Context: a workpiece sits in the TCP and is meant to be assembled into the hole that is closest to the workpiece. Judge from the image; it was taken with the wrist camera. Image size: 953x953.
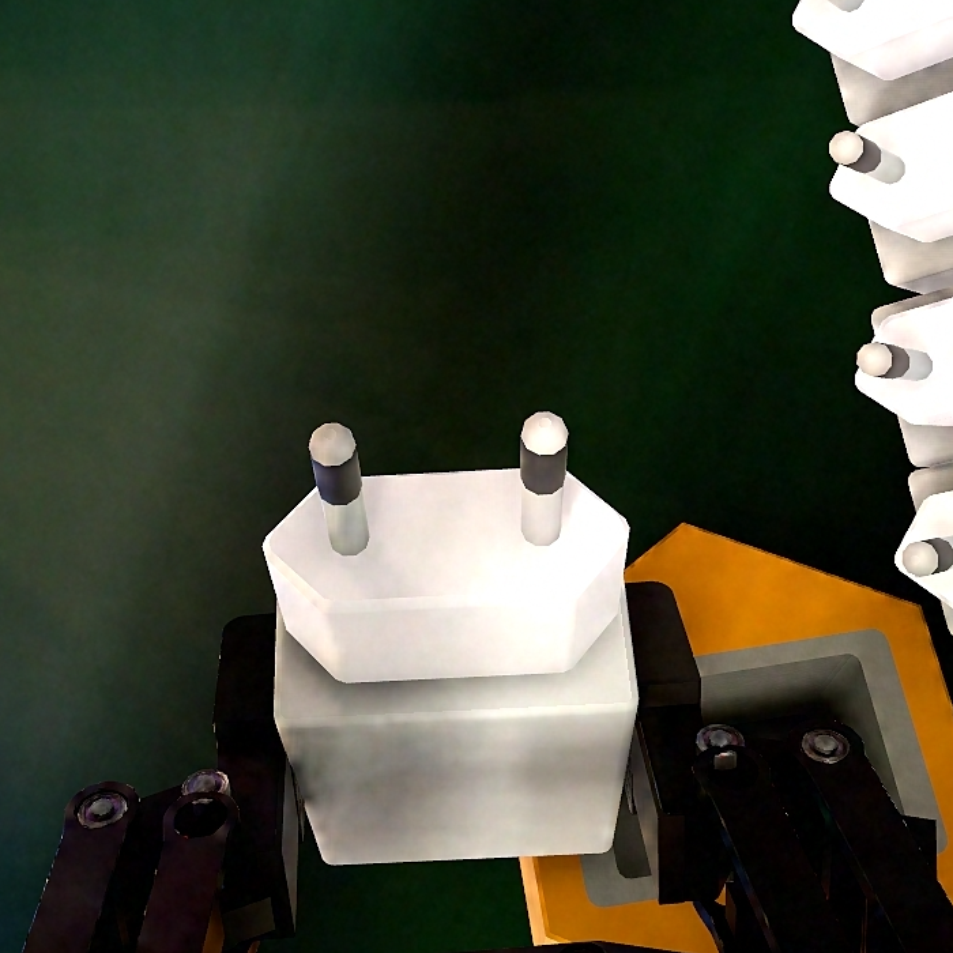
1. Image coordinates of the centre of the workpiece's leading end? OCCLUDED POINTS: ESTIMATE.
[462, 772]

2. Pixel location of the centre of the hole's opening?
[742, 762]

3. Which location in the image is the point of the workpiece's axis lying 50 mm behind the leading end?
[450, 608]

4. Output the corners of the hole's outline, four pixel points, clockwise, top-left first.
[583, 694], [857, 652], [910, 834], [619, 880]

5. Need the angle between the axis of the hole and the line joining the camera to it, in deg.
14 degrees

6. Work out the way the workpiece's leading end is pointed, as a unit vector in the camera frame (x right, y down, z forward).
[0.05, 0.60, 0.80]

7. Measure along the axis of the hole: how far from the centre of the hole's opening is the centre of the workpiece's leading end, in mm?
Unclear from nearly end-on: probably 0 to 20 mm. A side view would settle it.

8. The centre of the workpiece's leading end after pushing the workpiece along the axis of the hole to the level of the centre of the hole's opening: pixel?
[463, 778]

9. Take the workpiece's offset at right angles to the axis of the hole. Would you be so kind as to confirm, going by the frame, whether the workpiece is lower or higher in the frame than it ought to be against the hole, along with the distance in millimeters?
Lower, 1.7 mm

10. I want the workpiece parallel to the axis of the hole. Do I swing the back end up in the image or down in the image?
Down

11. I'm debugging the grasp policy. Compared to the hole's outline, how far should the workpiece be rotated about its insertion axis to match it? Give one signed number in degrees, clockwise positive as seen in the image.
-6°

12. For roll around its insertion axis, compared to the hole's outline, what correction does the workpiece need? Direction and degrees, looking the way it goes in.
Counterclockwise 6°

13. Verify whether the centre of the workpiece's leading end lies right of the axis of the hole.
No

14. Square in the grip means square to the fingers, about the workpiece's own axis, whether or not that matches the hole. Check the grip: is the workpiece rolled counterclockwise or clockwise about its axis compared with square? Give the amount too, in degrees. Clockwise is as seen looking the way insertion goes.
Clockwise, 3 degrees

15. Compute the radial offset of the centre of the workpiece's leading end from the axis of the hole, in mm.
37.2 mm
